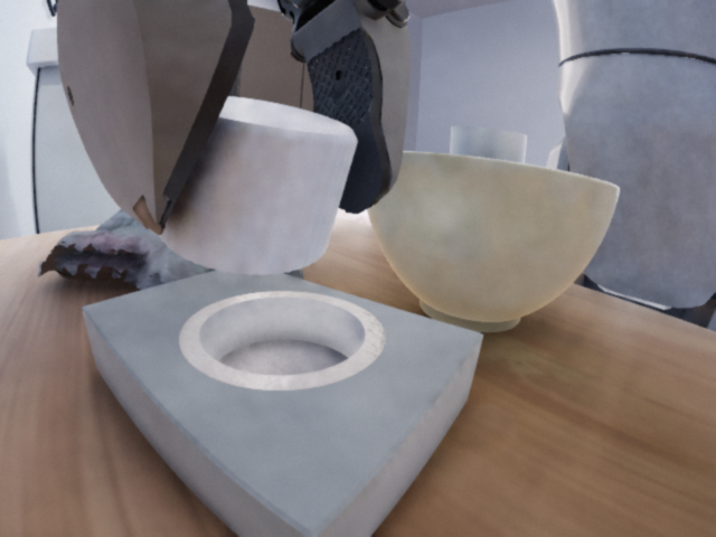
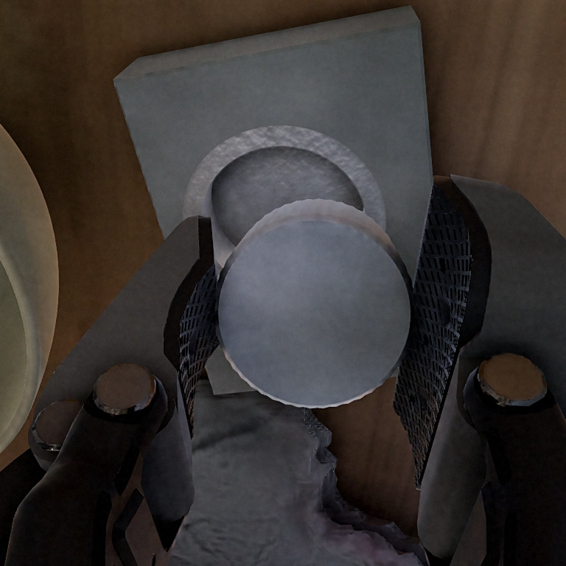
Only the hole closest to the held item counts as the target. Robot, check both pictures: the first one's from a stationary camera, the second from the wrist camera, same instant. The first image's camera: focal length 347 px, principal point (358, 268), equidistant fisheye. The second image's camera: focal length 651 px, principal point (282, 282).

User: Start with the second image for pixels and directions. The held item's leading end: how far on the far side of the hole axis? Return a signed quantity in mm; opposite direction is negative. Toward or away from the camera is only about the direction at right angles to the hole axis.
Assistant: 0

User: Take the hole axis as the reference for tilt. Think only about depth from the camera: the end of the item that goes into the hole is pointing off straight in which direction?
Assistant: Away from the camera

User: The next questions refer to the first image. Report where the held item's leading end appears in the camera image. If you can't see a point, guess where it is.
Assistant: (243, 224)

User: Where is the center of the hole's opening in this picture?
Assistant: (281, 327)

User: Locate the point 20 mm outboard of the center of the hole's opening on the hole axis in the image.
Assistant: (281, 247)

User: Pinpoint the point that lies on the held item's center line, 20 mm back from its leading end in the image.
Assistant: (259, 130)

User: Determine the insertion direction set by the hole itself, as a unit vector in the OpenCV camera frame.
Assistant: [-0.06, 0.96, 0.29]

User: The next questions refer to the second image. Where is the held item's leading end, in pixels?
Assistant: (316, 284)

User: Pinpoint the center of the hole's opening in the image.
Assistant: (283, 225)

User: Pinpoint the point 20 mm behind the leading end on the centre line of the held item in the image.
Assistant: (313, 310)

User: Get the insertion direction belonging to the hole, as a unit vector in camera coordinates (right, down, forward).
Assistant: [0.07, -0.52, 0.85]

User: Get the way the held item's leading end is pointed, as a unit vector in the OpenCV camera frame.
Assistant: [0.07, -0.23, 0.97]

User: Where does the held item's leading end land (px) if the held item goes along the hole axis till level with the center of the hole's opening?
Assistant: (319, 229)

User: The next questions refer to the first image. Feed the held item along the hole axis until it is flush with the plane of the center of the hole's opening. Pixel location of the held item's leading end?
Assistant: (247, 336)

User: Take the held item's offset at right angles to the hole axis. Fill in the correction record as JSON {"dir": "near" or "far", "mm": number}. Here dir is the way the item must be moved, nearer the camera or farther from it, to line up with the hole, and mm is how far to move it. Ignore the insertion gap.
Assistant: {"dir": "far", "mm": 4}

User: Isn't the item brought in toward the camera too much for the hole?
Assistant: Yes

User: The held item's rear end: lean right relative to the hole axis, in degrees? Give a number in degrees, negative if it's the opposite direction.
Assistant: 9

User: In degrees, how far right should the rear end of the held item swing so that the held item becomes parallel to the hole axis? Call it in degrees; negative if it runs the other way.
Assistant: -9
